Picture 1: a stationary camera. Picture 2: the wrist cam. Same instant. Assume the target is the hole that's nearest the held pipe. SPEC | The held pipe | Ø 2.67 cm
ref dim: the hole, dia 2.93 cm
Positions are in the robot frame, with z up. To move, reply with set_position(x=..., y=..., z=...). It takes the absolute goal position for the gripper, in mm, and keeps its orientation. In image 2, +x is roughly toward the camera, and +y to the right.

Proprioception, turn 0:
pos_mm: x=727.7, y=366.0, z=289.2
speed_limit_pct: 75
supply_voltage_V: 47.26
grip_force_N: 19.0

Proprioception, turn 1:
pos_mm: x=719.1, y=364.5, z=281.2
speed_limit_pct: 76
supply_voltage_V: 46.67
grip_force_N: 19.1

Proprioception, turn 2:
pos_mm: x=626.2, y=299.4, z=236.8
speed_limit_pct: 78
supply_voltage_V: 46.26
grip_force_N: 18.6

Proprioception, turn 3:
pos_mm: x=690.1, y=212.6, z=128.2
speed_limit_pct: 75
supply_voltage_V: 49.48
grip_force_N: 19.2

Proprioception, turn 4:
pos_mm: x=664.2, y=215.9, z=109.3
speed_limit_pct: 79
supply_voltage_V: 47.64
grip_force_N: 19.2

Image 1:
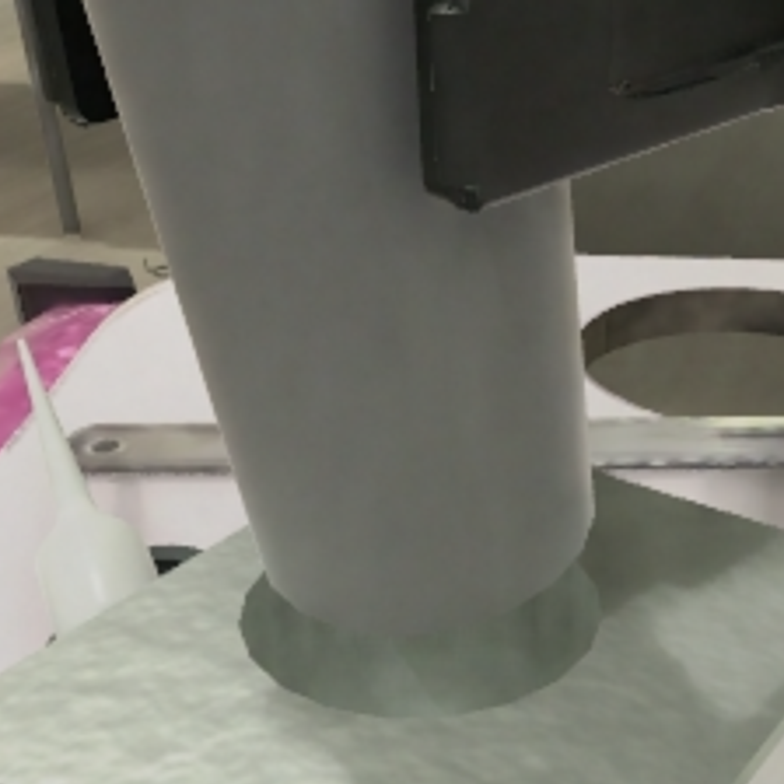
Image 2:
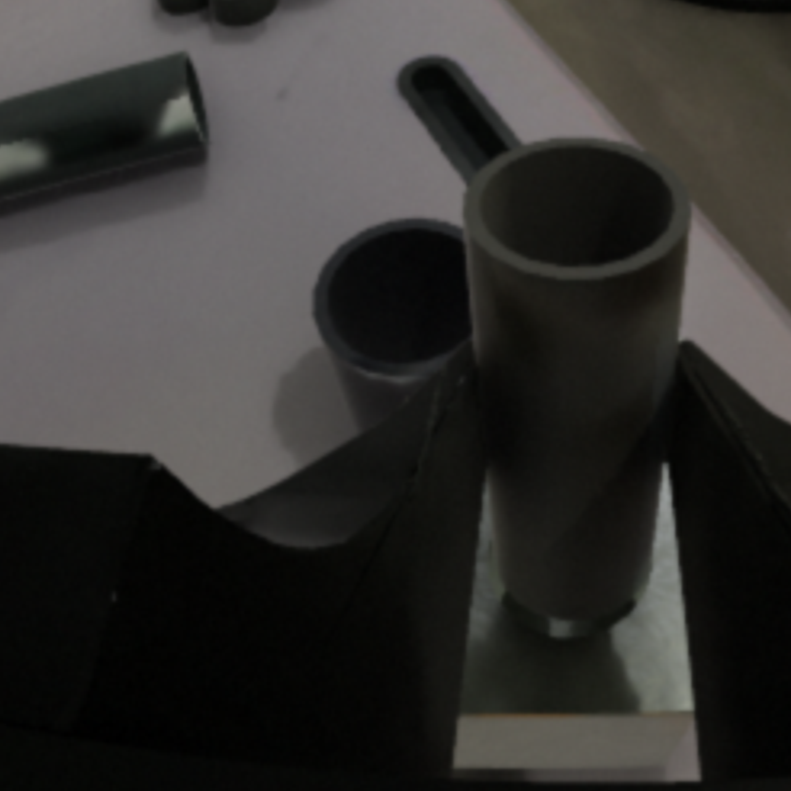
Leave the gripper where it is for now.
set_position(x=664.2, y=215.9, z=109.3)
